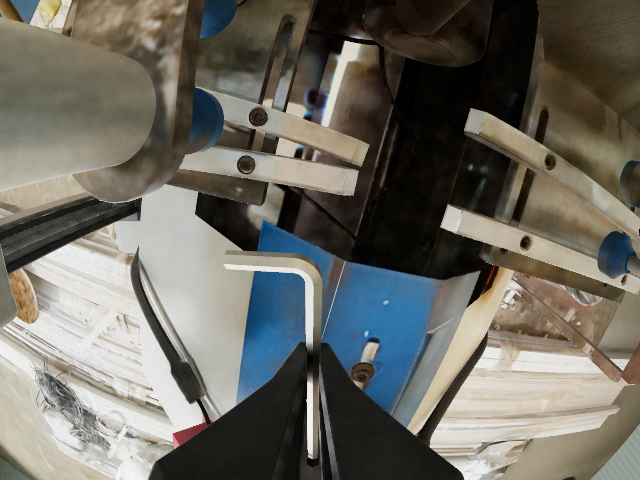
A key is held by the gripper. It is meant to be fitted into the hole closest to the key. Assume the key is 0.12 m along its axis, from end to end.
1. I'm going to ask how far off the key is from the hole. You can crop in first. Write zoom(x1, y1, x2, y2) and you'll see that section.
zoom(250, 380, 350, 480)
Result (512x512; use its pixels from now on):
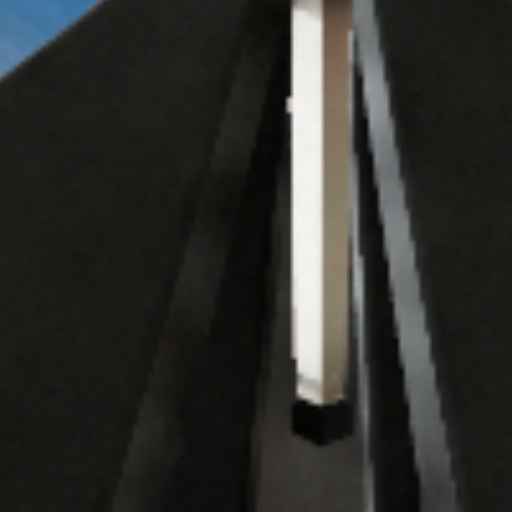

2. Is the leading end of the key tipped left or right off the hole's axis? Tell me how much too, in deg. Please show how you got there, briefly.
Leading end at [322, 390]
50 mm back along its center line: [322, 129]
If it were straight, that would be at [326, 63]
The difference has a component of 3.1 px left
At about 12.22 px/mm, that's 3.1 / 12.22 = 0.3 mm
Its rear end leans asin(0.3 / 50) = 0° that way
=> 0 degrees

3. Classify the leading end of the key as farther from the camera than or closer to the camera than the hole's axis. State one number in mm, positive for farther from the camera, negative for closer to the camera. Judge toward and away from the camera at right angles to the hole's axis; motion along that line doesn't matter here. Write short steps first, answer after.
Leading end at [322, 390], hole at [321, 419]
Gap along the axis ≈ 0.5 mm
Pushed straight in, it lands at [322, 393]
Its miss has a component of 26.0 px farther from the camera
Scale that way ≈ 7.55 px/mm
Offset = 26.0 / 7.55 = 3.4 mm
=> +3.4

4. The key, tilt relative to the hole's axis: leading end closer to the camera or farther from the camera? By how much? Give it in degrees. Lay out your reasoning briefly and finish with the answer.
If it were straight, the key would be seen about 34° from end-on
It's seen about 26° from end-on
Its rear end leans 34 - 26 = 8° closer to the camera, so its leading end points farther from the camera
=> Farther, 8 degrees
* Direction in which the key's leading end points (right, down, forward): [-0.02, 0.90, 0.43]
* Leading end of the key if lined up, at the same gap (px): [321, 416]
